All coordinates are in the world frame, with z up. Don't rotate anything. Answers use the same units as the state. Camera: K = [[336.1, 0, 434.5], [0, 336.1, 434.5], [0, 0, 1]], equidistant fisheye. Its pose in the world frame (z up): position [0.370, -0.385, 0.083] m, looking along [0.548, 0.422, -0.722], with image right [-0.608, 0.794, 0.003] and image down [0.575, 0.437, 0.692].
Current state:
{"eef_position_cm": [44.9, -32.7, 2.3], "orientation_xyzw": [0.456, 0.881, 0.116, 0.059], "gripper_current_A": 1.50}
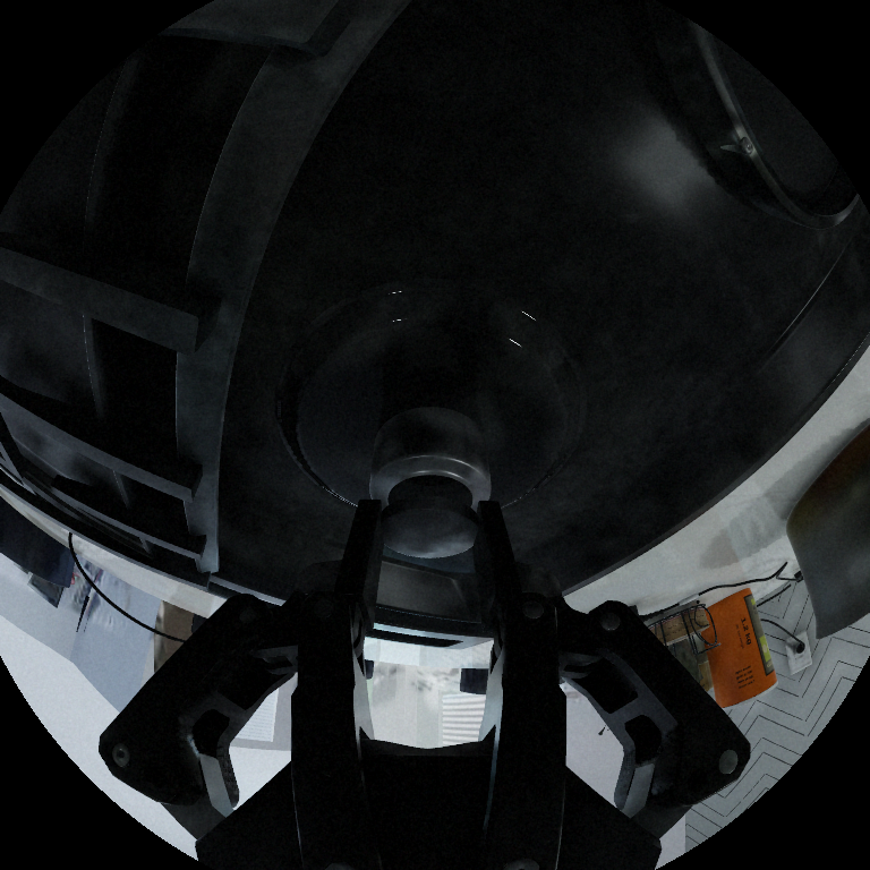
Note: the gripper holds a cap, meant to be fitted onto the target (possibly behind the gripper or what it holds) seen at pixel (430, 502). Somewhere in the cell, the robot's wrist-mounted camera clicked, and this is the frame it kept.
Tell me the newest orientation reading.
[0.456, 0.881, 0.116, 0.059]
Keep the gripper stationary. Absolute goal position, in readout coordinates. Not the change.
[44.9, -32.7, 2.3]
